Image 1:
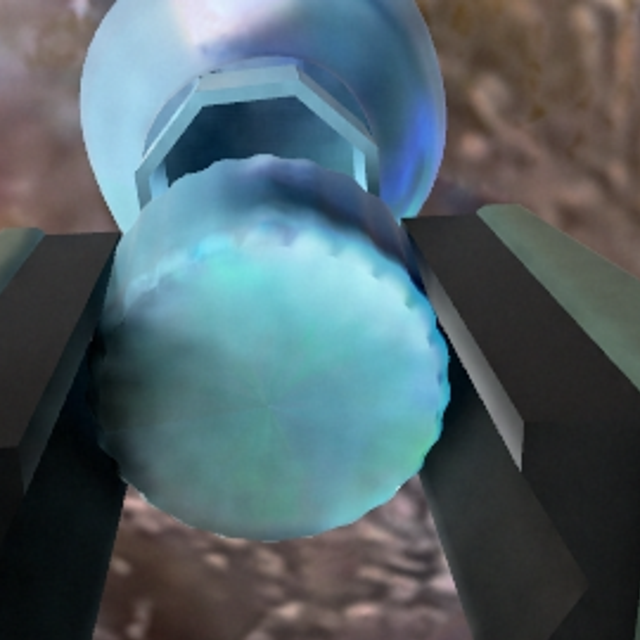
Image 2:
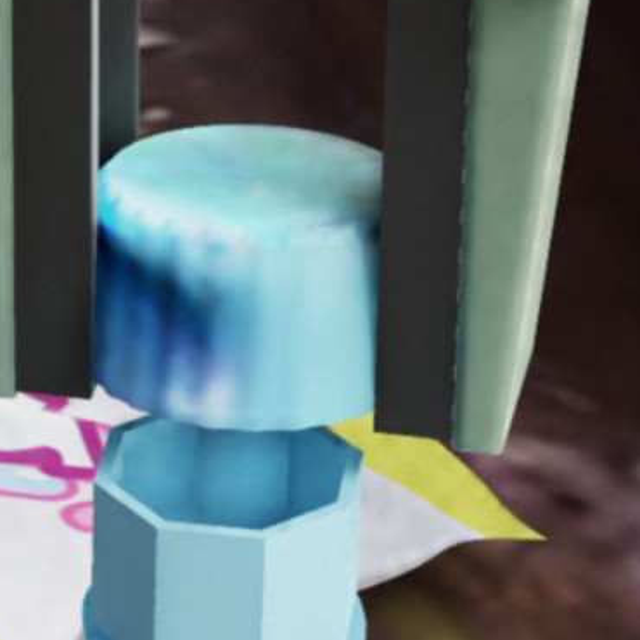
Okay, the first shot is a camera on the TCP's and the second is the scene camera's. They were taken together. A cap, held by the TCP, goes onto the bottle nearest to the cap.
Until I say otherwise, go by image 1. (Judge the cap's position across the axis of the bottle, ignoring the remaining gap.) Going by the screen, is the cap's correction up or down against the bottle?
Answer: The correction is up on the screen.
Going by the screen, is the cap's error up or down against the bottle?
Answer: The error is down on the screen.
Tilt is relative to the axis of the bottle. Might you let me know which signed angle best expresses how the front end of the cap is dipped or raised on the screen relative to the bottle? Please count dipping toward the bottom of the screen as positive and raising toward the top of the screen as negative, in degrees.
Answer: -6.9°
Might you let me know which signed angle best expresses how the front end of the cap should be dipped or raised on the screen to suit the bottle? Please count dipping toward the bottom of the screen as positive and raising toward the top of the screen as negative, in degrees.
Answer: +6.9°
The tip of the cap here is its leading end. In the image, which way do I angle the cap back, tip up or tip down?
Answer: Tip down
